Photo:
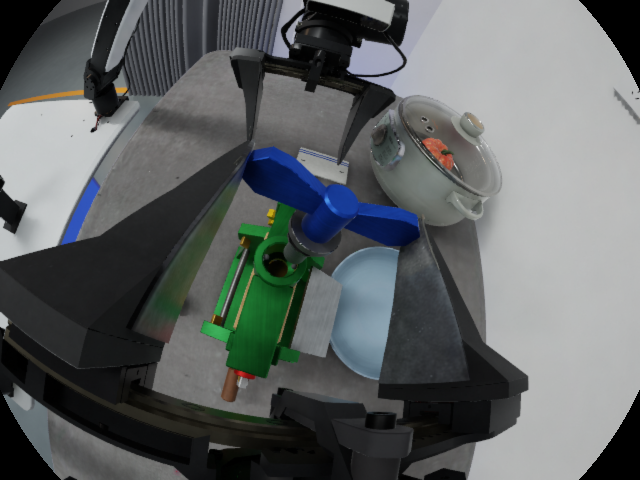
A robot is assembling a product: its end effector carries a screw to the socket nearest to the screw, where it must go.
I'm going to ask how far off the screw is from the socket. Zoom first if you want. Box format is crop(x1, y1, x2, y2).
crop(260, 210, 360, 310)
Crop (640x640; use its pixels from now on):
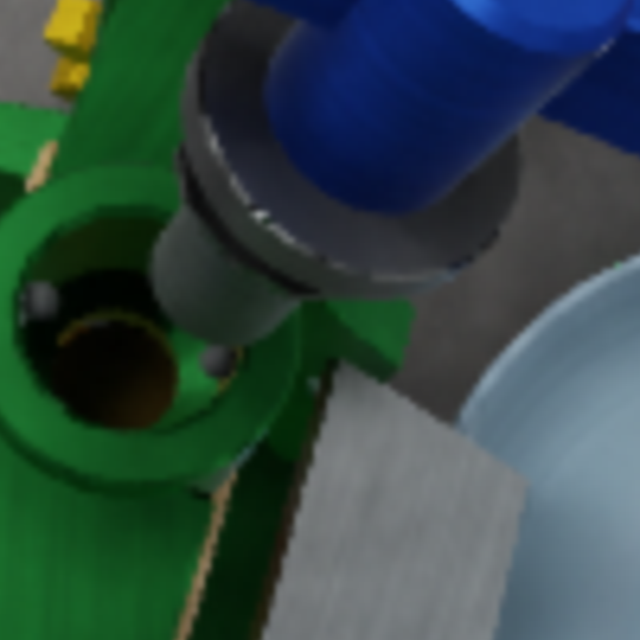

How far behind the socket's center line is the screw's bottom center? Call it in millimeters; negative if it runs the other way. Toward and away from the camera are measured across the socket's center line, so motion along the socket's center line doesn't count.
2.7

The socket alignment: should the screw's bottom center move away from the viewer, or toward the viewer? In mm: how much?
Toward, 2.7 mm

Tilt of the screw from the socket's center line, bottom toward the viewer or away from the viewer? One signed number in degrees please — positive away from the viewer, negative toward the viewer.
-8

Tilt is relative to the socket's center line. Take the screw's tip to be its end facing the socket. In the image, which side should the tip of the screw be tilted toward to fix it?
Right
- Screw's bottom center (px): [213, 285]
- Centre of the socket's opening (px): [133, 317]
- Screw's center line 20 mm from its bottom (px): [308, 180]
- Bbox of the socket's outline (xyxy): [17, 210, 248, 431]
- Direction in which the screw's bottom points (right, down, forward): [-0.43, 0.43, 0.79]
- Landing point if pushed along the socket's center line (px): [199, 314]
